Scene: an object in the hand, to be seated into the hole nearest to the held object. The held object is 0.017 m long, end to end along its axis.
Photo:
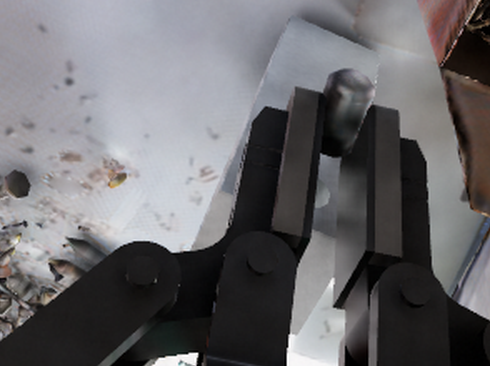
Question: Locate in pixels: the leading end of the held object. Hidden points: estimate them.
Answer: [330, 140]
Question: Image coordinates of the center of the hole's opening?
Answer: [304, 188]
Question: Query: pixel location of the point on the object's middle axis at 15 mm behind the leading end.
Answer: [350, 87]
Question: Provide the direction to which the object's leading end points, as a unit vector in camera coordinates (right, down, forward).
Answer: [-0.24, 0.76, 0.60]
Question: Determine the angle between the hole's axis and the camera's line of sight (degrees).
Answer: 52 deg
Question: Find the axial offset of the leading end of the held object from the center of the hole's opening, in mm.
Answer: 16.8 mm
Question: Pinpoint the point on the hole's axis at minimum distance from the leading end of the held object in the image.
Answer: [333, 134]
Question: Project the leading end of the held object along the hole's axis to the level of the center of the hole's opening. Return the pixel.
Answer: [301, 195]
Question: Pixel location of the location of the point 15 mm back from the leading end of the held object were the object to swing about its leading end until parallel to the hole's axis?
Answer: [359, 87]
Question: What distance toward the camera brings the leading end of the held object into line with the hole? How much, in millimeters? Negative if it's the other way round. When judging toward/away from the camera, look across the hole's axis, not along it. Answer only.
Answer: -2.8
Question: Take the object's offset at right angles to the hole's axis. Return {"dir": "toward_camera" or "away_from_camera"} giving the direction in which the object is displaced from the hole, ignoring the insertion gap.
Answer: {"dir": "toward_camera"}
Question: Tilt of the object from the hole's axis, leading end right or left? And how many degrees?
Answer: Right, 6 deg
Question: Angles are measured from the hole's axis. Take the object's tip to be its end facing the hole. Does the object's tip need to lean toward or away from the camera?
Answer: It needs to lean toward the camera.
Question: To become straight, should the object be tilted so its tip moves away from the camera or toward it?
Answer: It should be tilted so its tip moves toward the camera.
